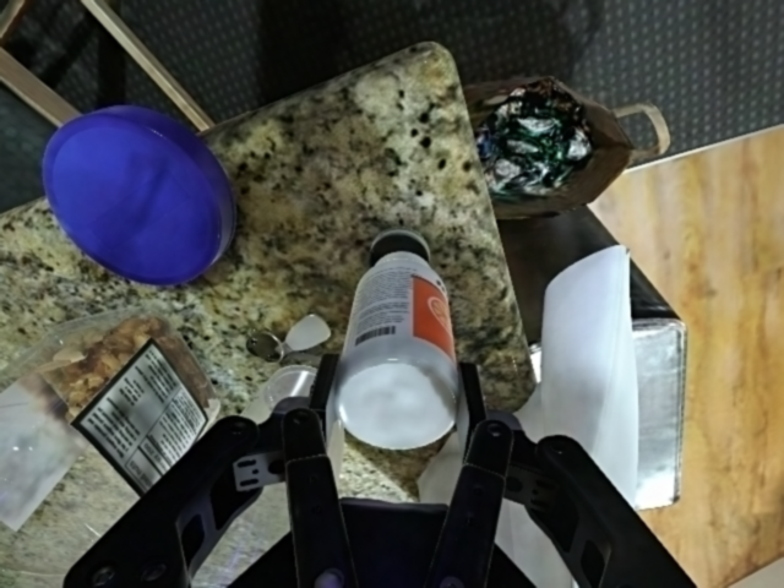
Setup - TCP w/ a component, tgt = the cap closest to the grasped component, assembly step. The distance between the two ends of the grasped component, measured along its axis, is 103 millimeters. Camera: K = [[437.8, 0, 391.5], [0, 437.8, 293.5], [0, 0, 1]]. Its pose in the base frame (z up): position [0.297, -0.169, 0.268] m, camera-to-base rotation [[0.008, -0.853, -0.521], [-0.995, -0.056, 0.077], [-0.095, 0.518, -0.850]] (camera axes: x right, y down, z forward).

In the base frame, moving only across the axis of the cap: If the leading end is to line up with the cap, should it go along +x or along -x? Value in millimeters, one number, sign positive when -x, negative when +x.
4
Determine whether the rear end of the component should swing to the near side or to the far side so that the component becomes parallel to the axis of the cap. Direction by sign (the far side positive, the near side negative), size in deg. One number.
1
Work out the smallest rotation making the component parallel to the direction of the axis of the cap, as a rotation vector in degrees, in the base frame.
[-3, 0, 0]
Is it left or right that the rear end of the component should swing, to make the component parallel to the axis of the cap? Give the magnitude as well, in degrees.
3 degrees left
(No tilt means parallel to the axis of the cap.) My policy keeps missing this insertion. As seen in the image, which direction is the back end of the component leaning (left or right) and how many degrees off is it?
Right, 3 degrees
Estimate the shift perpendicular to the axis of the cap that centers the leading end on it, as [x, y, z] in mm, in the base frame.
[-3.5, 4.2, 0.0]
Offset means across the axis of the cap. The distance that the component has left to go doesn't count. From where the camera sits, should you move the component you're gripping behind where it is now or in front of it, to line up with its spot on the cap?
Behind
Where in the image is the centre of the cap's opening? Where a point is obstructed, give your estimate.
(398, 262)
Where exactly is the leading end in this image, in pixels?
(401, 279)
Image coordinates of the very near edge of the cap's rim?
(402, 236)
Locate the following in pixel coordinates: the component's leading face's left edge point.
(371, 275)
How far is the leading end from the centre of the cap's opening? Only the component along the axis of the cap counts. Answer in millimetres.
28 mm
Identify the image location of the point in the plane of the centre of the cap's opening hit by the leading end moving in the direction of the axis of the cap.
(405, 258)
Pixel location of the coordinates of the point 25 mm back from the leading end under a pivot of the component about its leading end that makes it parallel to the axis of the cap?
(398, 302)
